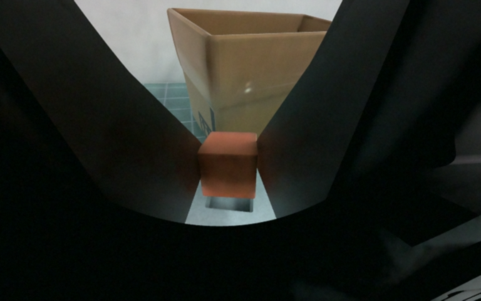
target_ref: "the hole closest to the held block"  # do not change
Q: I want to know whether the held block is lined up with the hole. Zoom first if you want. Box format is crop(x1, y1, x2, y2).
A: crop(160, 110, 290, 240)
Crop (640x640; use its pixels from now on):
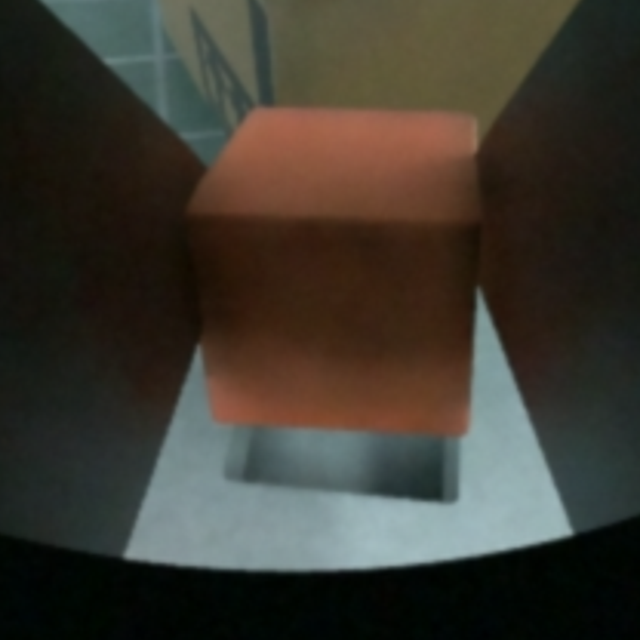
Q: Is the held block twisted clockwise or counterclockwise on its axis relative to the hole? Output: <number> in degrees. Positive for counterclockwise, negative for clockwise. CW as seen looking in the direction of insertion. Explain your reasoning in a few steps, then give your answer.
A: Across its bottom, its midline runs from [244, 342] to [467, 353]
Matched to the hole, that would run from [243, 344] to [467, 352]
So it's rolled about 1° clockwise
So: -1
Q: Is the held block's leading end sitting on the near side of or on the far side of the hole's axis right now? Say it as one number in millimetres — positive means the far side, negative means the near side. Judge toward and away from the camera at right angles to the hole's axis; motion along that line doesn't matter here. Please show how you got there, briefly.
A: Bottom at [354, 348], hole at [353, 382]
Gap along the axis ≈ 12.6 mm
Pushed straight in, it lands at [351, 383]
Its miss has a component of 1.2 px to the near side
Scale that way ≈ 5.4 px/mm
Offset = 1.2 / 5.4 = 0.2 mm
So: -0.2
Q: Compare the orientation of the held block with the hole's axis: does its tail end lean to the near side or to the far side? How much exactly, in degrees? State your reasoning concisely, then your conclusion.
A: If it were straight, the held block would be seen about 28° from end-on
It's seen about 49° from end-on
Its tail end leans 49 - 28 = 21° to the far side, so its bottom points to the near side
So: far side, 21°
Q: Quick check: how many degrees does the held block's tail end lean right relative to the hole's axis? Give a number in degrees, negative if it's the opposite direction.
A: -5
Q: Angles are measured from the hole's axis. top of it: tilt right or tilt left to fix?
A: right
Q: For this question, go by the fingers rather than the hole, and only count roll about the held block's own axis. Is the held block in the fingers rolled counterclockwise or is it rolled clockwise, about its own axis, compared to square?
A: clockwise
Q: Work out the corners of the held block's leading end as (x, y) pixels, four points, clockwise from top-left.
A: [270, 279], [466, 288], [469, 441], [210, 426]
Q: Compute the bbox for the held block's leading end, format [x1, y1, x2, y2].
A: [210, 279, 469, 441]
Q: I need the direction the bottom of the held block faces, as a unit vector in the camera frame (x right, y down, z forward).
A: [0.00, 0.88, 0.48]
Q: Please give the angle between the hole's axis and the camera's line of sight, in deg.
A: 26°
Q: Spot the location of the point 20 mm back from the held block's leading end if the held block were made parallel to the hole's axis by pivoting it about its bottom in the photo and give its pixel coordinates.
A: [360, 277]
